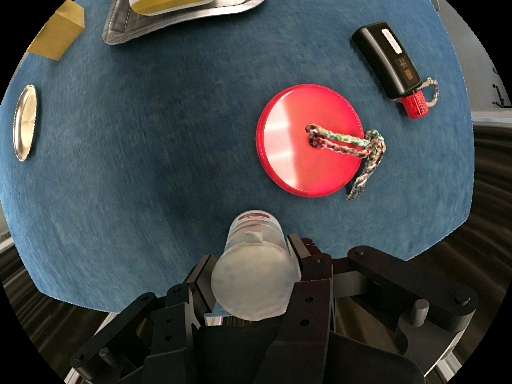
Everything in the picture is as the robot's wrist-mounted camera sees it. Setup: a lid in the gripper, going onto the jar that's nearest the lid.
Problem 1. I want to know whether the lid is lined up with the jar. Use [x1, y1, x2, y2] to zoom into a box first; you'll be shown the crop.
[180, 190, 330, 340]
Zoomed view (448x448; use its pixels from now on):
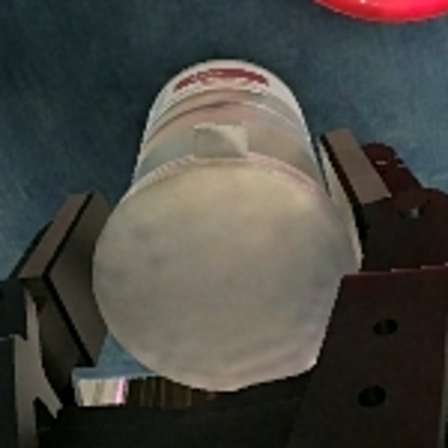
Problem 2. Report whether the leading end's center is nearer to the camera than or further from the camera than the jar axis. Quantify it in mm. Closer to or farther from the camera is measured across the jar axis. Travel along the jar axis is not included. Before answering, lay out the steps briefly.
Leading end at [227, 268], jar at [227, 208]
Gap along the axis ≈ 23.9 mm
Pushed straight on, it lands at [225, 205]
Its miss has a component of 3.0 px nearer to the camera
Scale that way ≈ 3.33 px/mm
Offset = 3.0 / 3.33 = 0.9 mm
=> Nearer, 0.9 mm
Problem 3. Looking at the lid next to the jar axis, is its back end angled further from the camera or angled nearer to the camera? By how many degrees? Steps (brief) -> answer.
Leading end at [227, 268]
10 mm back along its center line: [225, 290]
If it were straight, that would be at [228, 300]
The difference has a component of 8.7 px nearer to the camera
At about 3.65 px/mm, that's 8.7 / 3.65 = 2.4 mm
Its back end leans asin(2.4 / 10) = 14° that way, so its leading end points further from the camera
=> Nearer, 14°
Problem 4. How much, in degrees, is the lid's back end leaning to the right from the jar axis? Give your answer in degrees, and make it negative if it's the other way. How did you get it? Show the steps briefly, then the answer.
Leading end at [227, 268]
10 mm back along its center line: [225, 290]
If it were straight, that would be at [228, 300]
The difference has a component of 2.5 px to the left
At about 5.26 px/mm, that's 2.5 / 5.26 = 0.5 mm
Its back end leans asin(0.5 / 10) = 3° that way, so its leading end points to the right
=> -3
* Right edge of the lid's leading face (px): [352, 263]
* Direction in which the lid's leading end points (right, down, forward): [0.04, 0.00, 1.00]
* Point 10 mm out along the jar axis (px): [228, 232]
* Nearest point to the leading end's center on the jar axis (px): [229, 271]
